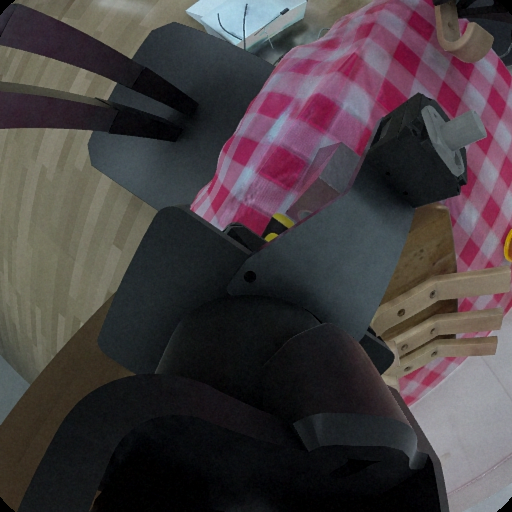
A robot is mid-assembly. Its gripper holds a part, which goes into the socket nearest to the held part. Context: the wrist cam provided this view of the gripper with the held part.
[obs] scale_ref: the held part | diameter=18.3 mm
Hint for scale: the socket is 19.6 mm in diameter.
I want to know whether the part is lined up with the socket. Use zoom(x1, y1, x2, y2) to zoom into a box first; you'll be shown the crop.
zoom(240, 140, 360, 260)
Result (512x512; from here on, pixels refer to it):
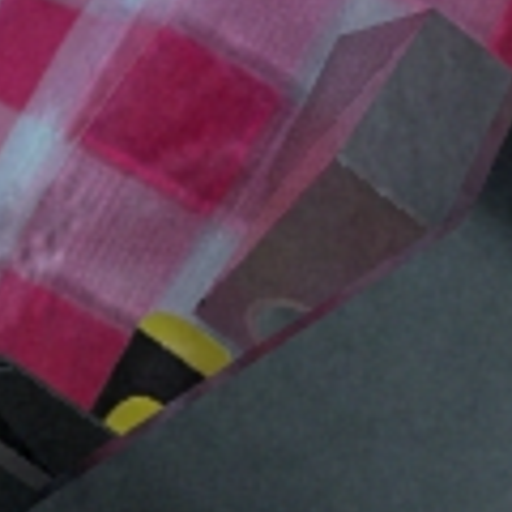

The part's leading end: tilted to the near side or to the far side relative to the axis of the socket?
Near side
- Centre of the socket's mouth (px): (309, 348)
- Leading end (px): (202, 332)
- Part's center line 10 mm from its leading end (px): (165, 382)
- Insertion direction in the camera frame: [0.55, -0.80, 0.23]
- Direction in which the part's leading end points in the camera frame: [0.58, -0.80, -0.16]
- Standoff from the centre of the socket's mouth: 8.0 mm
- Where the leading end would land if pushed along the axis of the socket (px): (227, 295)
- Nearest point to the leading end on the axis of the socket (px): (286, 385)
